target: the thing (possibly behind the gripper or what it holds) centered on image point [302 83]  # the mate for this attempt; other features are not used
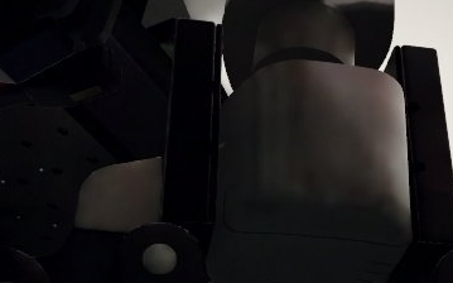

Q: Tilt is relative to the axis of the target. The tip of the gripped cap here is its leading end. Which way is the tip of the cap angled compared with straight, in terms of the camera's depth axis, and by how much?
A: Toward the camera, 10°

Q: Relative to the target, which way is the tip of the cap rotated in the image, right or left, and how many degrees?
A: Left, 3 degrees

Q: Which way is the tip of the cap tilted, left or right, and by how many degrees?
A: Left, 3 degrees

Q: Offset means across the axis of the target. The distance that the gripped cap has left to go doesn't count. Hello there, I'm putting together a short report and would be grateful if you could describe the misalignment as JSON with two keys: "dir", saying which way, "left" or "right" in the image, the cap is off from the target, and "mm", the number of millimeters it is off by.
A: {"dir": "right", "mm": 0.8}

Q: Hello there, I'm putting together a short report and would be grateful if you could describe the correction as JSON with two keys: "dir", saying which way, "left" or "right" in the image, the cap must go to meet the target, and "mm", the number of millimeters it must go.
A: {"dir": "left", "mm": 0.8}

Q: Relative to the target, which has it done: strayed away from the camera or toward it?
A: toward

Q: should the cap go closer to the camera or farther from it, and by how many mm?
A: farther from the camera, 2.8 mm

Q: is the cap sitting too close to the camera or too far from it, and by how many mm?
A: too close to the camera, 2.8 mm
